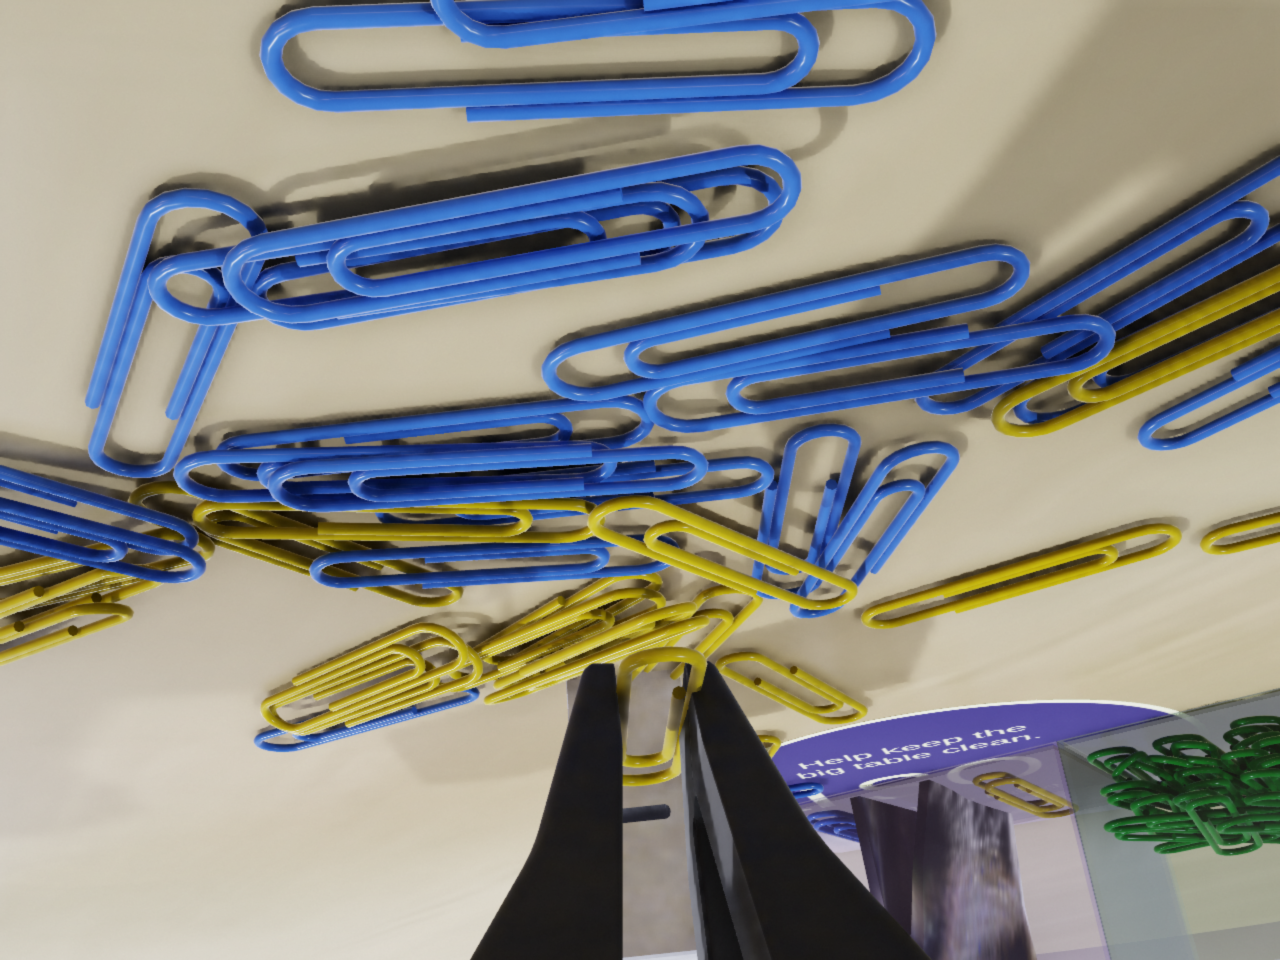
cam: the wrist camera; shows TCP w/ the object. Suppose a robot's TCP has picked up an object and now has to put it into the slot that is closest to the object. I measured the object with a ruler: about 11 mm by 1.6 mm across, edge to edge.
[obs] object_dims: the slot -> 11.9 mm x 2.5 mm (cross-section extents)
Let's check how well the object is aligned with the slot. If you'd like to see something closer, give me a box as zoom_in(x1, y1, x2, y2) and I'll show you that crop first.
zoom_in(540, 690, 780, 930)
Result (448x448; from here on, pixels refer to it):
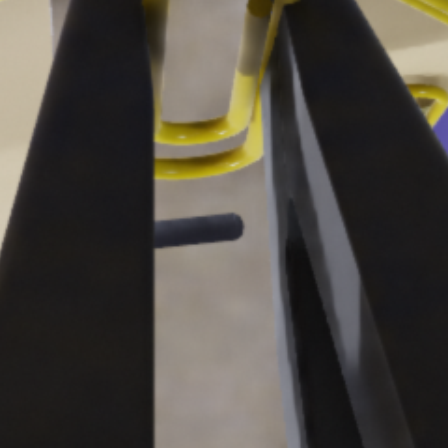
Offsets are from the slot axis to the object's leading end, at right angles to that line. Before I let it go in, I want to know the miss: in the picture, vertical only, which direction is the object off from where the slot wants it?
Down
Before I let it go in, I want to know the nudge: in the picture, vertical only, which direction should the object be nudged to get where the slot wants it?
Up
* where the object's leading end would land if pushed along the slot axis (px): (211, 284)
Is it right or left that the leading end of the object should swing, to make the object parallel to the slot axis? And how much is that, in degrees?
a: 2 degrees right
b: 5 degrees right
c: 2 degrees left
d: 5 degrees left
b
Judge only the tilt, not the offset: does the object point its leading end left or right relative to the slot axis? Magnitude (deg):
left, 5 degrees
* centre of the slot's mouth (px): (178, 232)
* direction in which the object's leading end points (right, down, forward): [-0.03, 0.48, 0.88]
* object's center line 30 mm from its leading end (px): (203, 45)
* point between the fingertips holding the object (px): (200, 9)
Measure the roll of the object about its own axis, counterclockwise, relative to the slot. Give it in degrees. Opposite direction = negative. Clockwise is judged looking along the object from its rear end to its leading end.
0
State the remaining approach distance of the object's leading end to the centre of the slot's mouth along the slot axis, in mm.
Hard to tell when looking along the axis: roughly 30 to 52 mm. A side view would help.
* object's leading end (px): (188, 170)
